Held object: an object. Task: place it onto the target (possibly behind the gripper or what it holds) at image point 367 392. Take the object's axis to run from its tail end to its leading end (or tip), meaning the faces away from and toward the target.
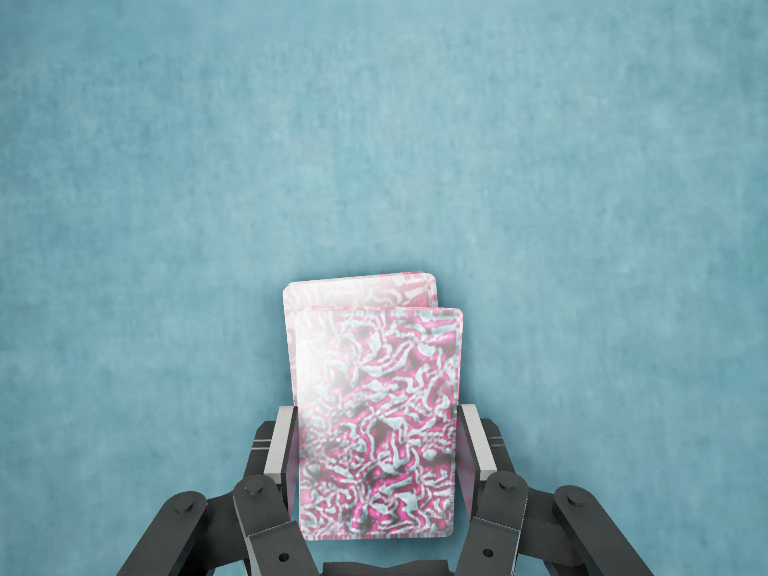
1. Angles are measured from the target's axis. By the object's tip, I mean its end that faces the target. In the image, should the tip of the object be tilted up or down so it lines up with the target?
down
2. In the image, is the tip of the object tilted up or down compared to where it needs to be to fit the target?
up
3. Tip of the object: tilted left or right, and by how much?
Left by 6°
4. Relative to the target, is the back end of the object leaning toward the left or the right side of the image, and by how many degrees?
Toward the right side, 6 degrees
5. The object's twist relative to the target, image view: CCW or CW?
CW
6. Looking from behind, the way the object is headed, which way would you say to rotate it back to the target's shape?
Counterclockwise.
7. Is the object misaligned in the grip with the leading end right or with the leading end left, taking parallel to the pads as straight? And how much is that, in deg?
Hard to tell from this view: somewhere between 19° left and 10° right. I'd look again from closer, or from another side.
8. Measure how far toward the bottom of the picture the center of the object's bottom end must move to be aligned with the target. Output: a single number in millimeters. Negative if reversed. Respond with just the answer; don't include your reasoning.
-9.0
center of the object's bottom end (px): [378, 424]
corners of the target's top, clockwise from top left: [282, 285], [432, 271], [453, 501], [304, 511]
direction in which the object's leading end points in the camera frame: [-0.04, -0.19, 0.98]
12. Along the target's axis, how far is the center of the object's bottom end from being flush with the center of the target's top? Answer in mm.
Hard to tell from nearly end-on: roughly 0 to 18 mm. A side view would settle it.
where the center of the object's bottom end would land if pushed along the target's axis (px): [380, 415]
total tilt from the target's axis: 11°
